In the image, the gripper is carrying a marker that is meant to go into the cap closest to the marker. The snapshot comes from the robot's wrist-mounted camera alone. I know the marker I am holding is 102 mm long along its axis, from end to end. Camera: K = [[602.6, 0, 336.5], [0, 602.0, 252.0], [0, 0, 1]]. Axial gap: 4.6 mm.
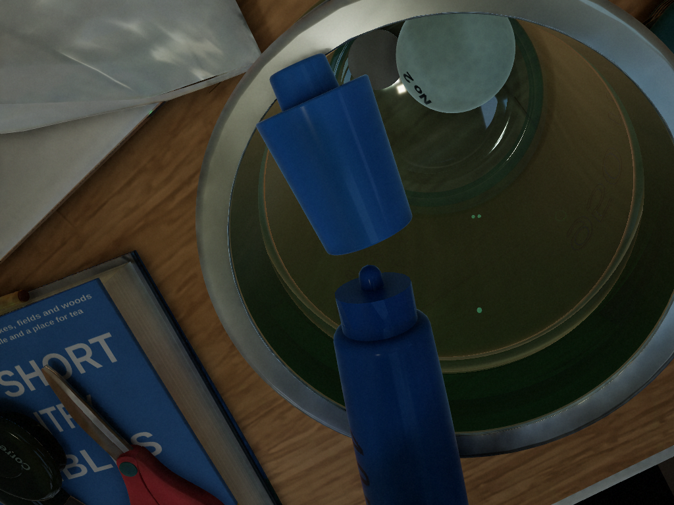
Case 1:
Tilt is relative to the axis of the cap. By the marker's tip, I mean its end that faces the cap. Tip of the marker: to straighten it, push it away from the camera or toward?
Away
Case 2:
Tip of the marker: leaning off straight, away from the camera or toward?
Toward
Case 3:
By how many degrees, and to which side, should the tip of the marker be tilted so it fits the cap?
11° to the left
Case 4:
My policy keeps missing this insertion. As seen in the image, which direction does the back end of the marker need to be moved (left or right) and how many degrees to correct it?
Right, 11 degrees
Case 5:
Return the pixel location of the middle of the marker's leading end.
(368, 265)
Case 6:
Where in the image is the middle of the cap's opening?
(369, 234)
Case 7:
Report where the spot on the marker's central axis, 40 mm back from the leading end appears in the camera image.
(411, 475)
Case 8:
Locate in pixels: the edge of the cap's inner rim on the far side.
(365, 225)
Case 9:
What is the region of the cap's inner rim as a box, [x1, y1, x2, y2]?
[331, 215, 408, 253]
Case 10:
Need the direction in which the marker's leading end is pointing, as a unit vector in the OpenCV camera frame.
[-0.21, -0.93, -0.29]
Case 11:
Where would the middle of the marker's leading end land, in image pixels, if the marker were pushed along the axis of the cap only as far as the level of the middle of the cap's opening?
(356, 239)
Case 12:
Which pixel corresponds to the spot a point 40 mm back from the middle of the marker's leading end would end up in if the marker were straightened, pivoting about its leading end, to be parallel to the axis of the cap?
(457, 467)
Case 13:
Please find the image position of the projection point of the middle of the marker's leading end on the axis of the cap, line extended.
(381, 260)
